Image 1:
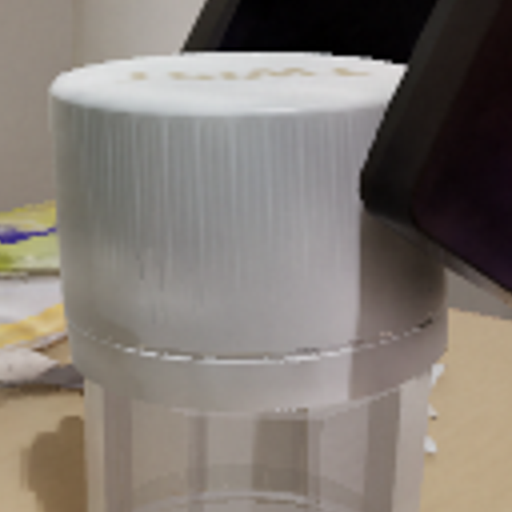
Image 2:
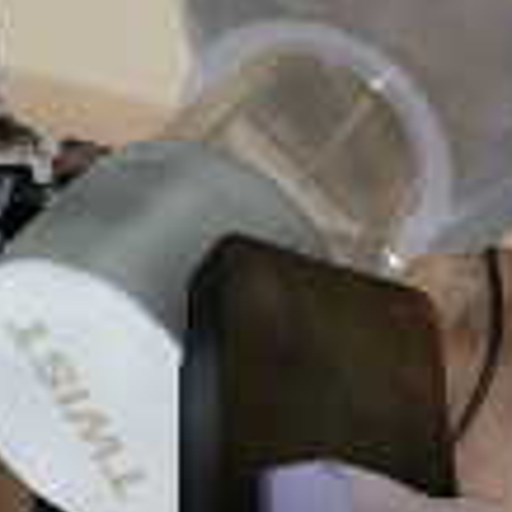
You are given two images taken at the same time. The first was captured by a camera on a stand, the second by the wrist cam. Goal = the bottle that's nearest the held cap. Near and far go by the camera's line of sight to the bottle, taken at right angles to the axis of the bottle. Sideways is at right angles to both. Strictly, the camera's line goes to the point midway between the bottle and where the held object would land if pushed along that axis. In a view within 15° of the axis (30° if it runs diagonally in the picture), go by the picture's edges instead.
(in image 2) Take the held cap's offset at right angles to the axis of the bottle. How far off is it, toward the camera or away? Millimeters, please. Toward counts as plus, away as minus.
-1.7 mm

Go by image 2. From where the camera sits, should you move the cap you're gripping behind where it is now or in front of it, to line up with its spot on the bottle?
In front

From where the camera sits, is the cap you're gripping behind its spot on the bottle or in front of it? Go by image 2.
Behind

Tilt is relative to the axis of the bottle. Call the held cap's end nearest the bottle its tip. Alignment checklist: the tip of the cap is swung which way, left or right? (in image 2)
right
